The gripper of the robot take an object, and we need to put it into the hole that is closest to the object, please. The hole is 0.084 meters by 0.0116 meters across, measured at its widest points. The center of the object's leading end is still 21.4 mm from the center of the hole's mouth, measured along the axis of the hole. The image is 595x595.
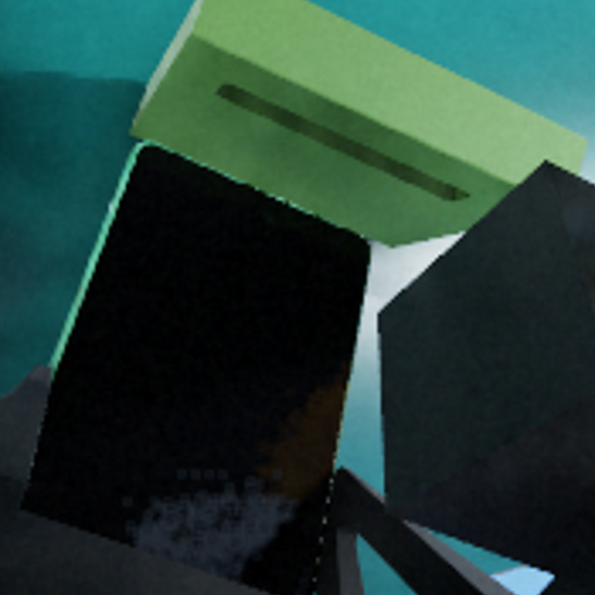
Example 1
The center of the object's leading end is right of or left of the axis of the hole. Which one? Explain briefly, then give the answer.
Leading end at (256, 192), hole at (344, 145)
Gap along the axis ≈ 21.4 mm
Pushed straight in, it lands at (278, 130)
Its miss has a component of 67.4 px left
Scale that way ≈ 3.29 px/mm
Offset = 67.4 / 3.29 = 20.5 mm
Final answer: Left
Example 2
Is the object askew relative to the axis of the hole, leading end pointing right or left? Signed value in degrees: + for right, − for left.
-4
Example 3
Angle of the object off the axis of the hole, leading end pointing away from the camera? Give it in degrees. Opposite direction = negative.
15
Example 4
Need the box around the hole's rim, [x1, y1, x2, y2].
[213, 81, 474, 202]
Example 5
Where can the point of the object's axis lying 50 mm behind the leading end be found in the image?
(216, 343)
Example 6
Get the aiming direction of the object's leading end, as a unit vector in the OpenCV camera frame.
[0.27, -0.85, 0.46]
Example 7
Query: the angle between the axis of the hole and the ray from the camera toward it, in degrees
67°
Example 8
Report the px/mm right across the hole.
3.4
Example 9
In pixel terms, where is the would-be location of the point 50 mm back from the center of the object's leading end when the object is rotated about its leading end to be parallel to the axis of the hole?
(201, 348)
